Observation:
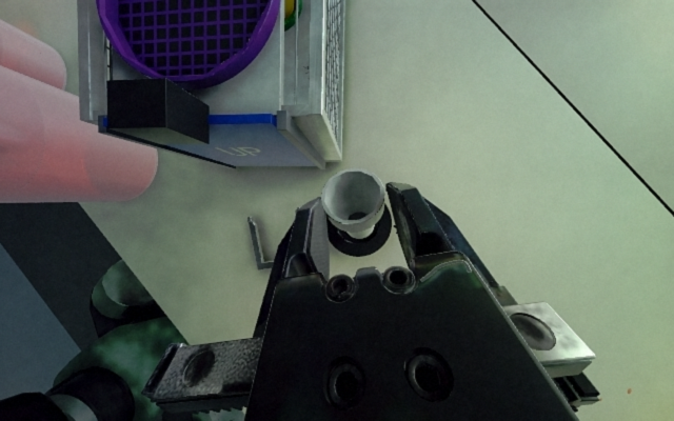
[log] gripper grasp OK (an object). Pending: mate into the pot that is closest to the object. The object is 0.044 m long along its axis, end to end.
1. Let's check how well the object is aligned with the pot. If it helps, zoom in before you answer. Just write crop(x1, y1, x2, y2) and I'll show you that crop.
crop(310, 180, 420, 290)
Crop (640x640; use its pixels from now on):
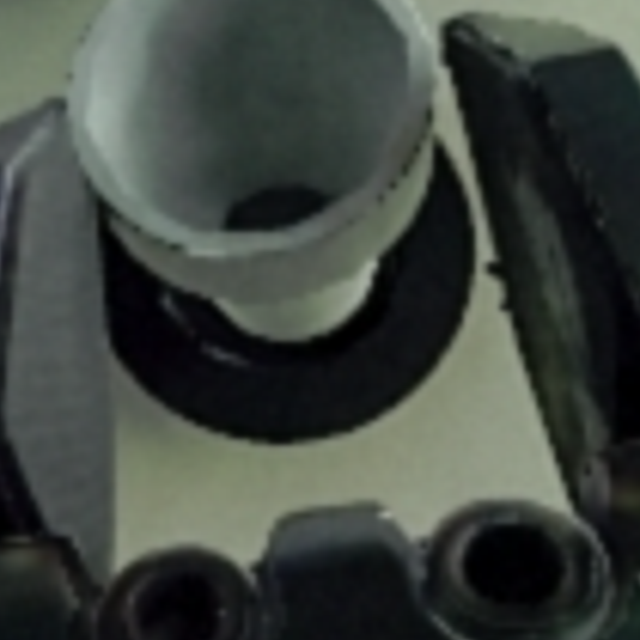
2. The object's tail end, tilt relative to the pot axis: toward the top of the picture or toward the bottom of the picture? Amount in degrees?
Up, 27°
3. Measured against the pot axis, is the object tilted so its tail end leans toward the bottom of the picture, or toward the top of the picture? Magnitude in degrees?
Up, 27°
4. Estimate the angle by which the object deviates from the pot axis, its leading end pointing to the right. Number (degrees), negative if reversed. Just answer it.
5
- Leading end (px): [288, 260]
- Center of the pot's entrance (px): [276, 250]
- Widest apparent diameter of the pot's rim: 241 px
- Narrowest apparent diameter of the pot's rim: 236 px
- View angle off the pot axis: 5°
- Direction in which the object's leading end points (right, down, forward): [0.18, 0.42, 0.89]
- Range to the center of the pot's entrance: 15.6 cm
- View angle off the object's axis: 22°
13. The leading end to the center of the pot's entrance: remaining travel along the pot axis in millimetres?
Can't tell exactly from nearly end-on: about 0 to 15 mm. A look from the side would settle it.
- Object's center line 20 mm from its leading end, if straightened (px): [289, 280]
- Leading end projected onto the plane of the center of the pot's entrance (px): [288, 254]
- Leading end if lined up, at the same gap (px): [275, 256]
